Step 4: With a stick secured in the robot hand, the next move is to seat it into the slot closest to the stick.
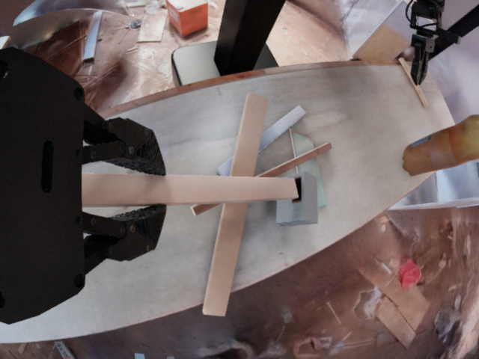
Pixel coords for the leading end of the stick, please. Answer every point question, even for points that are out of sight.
[293, 188]

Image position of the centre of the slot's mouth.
[296, 189]

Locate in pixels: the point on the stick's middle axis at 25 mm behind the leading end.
[280, 188]

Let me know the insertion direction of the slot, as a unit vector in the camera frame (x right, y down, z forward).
[0.78, 0.25, 0.58]

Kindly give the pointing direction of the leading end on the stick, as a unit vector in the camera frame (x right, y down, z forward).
[0.82, 0.01, 0.58]

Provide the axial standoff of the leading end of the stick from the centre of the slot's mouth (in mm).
13.9

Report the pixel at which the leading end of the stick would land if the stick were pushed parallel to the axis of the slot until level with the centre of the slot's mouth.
[300, 190]

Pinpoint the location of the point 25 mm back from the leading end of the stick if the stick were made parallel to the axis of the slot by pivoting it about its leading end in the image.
[281, 184]

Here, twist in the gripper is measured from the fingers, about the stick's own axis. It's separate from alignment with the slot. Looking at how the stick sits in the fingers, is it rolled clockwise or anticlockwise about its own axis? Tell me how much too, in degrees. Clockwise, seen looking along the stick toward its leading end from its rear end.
14.3° anticlockwise

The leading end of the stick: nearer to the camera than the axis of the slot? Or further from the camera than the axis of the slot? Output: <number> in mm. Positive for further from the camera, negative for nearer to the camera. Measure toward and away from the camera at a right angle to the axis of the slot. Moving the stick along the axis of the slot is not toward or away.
-6.5

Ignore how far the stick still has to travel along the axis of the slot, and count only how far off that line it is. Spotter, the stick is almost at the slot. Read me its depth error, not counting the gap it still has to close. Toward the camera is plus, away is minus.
+6.5 mm

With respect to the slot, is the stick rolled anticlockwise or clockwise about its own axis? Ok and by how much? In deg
5.1° anticlockwise
